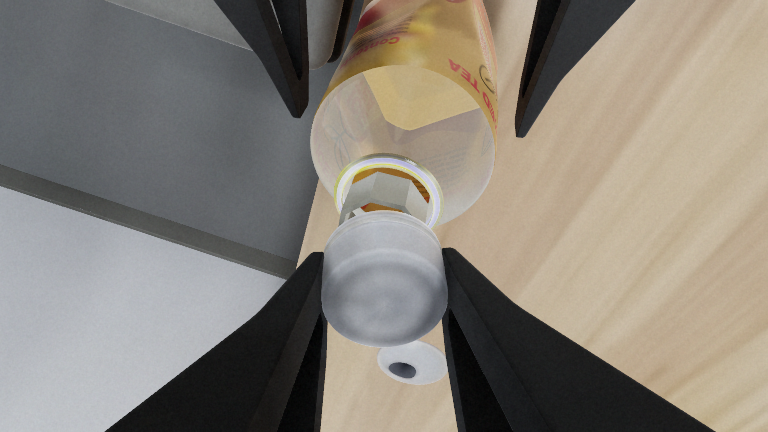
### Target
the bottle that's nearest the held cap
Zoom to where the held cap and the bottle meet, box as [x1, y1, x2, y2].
[300, 170, 480, 350]
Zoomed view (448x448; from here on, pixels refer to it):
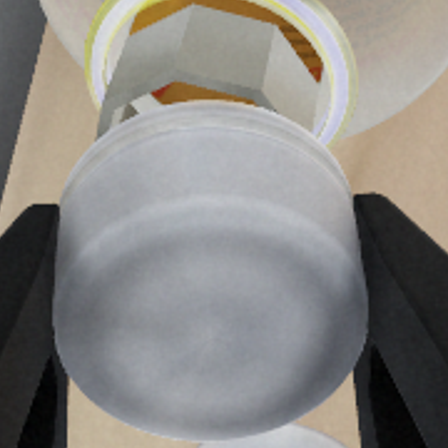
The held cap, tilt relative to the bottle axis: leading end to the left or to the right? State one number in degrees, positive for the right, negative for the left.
-10
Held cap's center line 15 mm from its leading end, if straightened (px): (179, 339)
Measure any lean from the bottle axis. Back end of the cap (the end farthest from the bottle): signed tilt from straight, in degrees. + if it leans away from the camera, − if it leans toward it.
-8°
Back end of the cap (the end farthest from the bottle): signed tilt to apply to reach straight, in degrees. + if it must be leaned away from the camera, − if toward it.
8°
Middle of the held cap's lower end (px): (206, 227)
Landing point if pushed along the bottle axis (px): (220, 167)
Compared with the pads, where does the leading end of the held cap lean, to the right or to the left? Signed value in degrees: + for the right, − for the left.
0
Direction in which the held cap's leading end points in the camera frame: [-0.03, -0.53, 0.85]
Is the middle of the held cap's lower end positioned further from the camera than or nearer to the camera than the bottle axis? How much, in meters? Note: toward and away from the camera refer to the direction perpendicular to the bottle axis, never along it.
0.0000 m
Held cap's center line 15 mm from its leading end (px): (211, 328)
